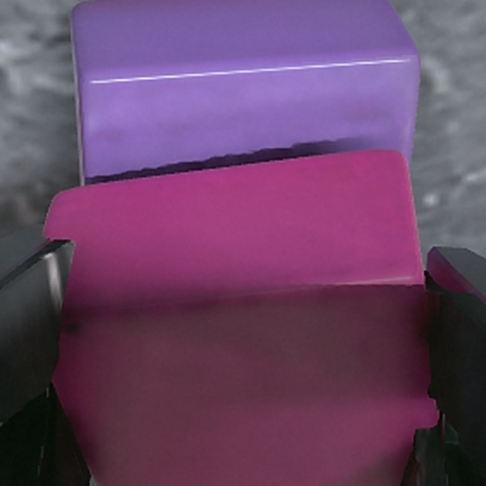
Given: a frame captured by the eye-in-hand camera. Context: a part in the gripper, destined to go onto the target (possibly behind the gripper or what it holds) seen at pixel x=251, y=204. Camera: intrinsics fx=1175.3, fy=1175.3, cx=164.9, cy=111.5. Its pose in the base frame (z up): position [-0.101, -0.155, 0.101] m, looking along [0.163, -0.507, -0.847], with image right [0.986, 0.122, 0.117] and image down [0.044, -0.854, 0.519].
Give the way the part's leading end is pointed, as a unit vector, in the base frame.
[0.18, 0.12, -0.98]
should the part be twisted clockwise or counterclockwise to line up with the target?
clockwise
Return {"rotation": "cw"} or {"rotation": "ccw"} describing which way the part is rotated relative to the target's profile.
{"rotation": "ccw"}
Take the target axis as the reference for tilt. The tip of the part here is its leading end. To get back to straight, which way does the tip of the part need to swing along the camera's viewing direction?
Away from the camera
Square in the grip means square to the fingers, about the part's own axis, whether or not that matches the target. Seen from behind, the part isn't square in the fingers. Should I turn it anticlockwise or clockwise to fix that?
clockwise
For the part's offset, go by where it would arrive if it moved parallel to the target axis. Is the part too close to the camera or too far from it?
Too far
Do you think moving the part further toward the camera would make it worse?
No
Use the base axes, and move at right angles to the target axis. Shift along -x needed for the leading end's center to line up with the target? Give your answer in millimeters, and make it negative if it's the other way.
0.5
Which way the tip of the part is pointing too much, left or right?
It points too much to the right.
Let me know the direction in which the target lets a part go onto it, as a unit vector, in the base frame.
[0.00, 0.00, -1.00]
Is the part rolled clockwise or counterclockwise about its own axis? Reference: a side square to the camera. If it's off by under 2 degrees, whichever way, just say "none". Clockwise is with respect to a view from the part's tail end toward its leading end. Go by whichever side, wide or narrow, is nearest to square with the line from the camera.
counterclockwise
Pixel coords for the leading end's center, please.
(254, 290)
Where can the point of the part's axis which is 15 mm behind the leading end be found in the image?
(252, 424)
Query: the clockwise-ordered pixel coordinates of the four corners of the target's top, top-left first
(76, 76), (428, 51), (398, 312), (93, 340)
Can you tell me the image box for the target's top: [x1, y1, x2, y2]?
[76, 51, 428, 340]
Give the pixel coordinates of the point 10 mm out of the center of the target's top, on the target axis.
(272, 274)
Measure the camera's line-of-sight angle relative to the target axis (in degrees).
37.6 degrees
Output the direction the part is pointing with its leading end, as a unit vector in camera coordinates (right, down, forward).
[0.08, -0.60, 0.80]
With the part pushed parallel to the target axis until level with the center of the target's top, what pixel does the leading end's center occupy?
(245, 257)
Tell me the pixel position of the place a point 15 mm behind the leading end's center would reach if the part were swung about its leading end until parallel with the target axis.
(288, 411)
